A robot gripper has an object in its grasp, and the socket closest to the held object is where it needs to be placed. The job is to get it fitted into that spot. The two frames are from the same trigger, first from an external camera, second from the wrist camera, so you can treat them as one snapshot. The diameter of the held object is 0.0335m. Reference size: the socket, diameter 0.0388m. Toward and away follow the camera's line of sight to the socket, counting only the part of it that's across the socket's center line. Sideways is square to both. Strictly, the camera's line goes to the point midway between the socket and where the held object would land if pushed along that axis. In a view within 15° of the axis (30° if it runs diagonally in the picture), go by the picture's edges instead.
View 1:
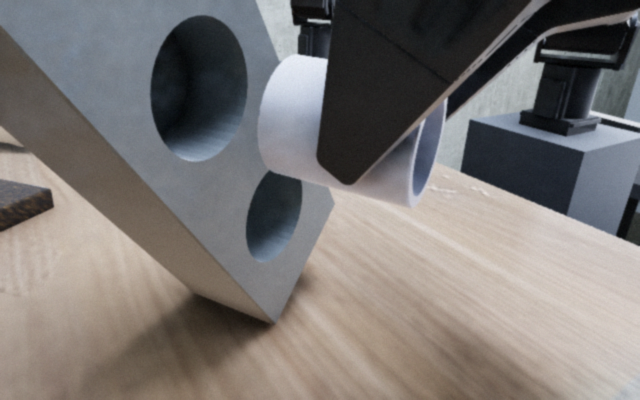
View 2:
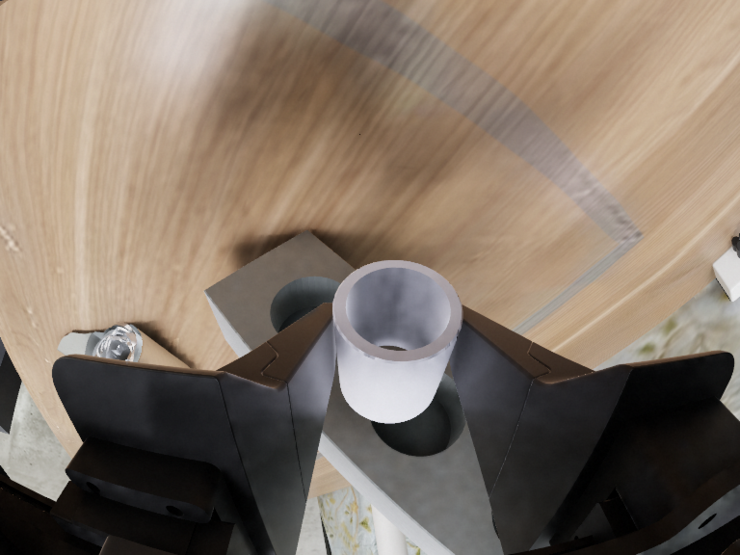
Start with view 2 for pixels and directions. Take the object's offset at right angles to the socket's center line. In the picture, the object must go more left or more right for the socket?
More right
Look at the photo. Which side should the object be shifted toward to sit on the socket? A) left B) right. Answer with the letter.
B
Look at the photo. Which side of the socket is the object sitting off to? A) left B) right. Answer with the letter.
A
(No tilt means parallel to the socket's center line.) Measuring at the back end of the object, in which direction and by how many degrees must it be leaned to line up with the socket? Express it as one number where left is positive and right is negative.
-3°
